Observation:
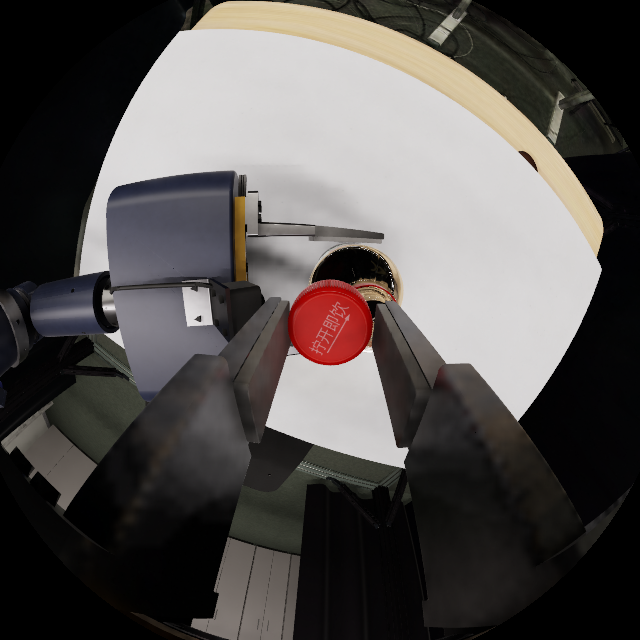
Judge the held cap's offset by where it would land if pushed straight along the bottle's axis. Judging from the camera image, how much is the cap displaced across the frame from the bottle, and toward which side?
15 mm toward the left
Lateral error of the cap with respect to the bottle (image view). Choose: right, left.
Left
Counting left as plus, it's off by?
15 mm
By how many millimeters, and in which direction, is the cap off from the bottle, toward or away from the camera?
10 mm toward the camera
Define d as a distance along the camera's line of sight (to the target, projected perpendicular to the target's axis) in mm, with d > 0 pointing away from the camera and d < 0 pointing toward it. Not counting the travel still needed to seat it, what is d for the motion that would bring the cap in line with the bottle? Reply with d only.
10
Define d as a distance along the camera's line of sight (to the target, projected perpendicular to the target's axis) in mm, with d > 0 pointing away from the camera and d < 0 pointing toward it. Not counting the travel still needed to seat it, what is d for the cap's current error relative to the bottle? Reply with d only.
-10
